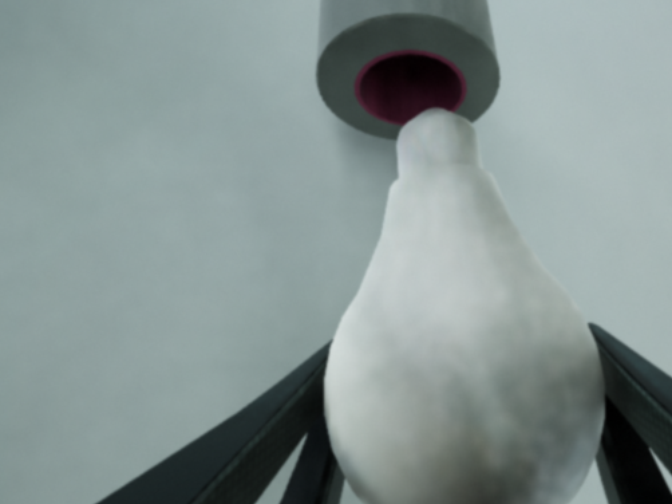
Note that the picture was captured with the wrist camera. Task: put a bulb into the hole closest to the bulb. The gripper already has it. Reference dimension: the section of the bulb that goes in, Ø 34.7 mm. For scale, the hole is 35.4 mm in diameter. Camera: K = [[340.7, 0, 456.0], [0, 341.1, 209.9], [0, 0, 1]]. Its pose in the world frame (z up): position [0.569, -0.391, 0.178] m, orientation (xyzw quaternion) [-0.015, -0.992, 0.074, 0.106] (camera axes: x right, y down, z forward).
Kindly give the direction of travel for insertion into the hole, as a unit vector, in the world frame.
[0.01, -0.98, -0.21]
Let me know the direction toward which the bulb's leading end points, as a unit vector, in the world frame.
[0.03, -0.98, -0.21]
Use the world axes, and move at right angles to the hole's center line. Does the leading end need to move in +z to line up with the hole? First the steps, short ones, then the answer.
Move right ≈ -7.2 mm, along [-0.99, -0.04, 0.15]
Move away from the camera ≈ 4.2 mm, along [-0.15, 0.21, -0.97]
z: -7.2 × 0.15 + 4.2 × -0.97 = -5.2 mm
Answer: no
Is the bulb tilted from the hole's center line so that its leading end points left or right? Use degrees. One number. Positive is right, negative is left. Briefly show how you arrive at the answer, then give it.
Leading end at (434,117)
50 mm back along its center line: (451,268)
If it were straight, that would be at (448,268)
The difference has a component of 3.6 px right
At about 3.59 px/mm, that's 3.6 / 3.59 = 1.0 mm
Its tail end leans asin(1.0 / 50) = 1° that way, so its leading end points left
Answer: -1
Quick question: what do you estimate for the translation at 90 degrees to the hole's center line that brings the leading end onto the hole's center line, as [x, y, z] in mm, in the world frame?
[6.4, 1.2, -5.1]
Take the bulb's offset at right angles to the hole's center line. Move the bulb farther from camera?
Yes
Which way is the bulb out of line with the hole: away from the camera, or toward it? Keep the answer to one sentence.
It is out of line toward the camera.
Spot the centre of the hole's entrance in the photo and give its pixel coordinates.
(411,93)
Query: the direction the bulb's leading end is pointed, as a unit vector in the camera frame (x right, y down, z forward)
[-0.12, -0.93, 0.34]
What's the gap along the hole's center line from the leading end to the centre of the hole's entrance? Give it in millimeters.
13.5 mm
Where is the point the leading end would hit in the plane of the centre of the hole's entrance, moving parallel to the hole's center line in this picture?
(431,84)
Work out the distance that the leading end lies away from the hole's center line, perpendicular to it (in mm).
8.3
